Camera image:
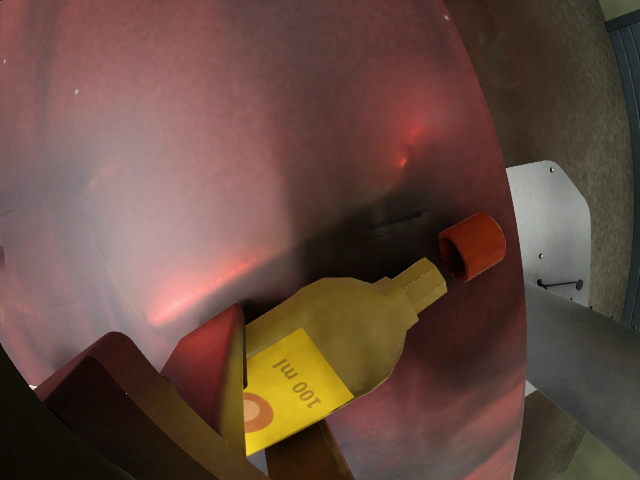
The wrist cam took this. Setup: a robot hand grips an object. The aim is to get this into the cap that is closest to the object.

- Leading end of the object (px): (433, 275)
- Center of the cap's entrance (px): (451, 258)
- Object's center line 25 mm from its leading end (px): (377, 315)
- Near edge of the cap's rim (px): (460, 253)
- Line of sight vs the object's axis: 72 degrees
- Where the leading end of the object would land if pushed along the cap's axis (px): (453, 264)
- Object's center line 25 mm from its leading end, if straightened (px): (372, 306)
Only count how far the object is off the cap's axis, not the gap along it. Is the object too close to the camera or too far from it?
Too far
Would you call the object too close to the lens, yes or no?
No
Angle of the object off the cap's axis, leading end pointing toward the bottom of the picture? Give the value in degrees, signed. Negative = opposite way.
-8
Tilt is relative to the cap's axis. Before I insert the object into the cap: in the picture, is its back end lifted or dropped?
Dropped
